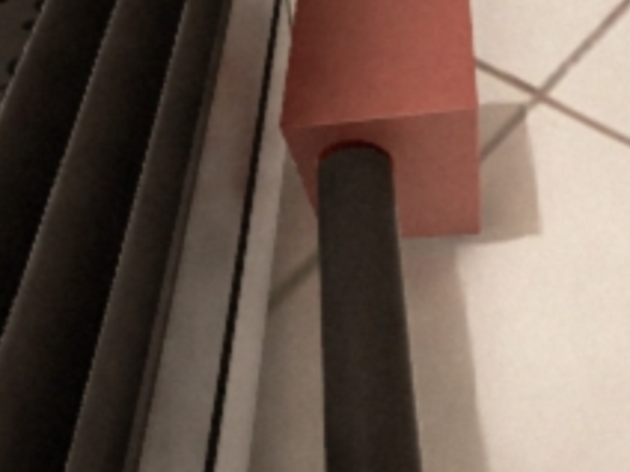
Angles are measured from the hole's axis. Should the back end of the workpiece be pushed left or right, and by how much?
Left, 5°

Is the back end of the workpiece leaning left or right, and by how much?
Right, 5°

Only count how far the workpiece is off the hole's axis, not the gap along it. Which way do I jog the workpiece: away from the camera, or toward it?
away
